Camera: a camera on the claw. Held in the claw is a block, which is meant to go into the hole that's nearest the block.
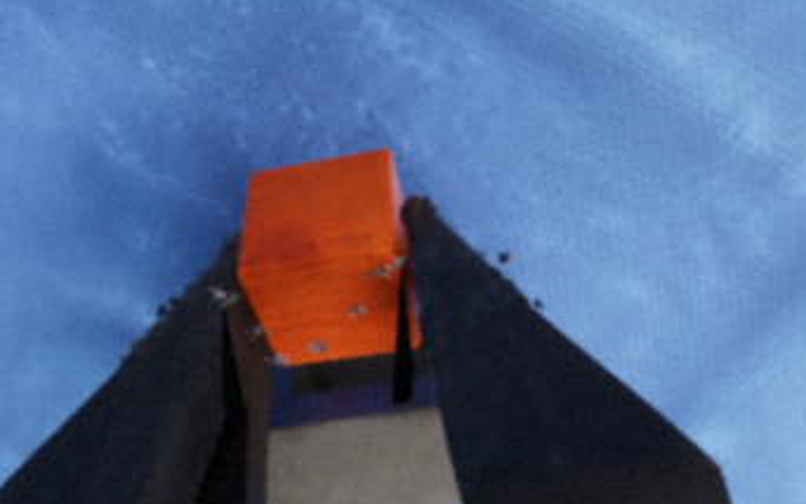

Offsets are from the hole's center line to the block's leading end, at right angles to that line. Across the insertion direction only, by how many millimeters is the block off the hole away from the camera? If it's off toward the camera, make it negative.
-7.0 mm
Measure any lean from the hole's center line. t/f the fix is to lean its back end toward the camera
false
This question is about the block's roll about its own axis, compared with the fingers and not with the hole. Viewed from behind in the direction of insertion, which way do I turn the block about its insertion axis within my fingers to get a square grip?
Anticlockwise
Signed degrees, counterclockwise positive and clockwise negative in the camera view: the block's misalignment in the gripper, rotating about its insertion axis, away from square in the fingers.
-3°
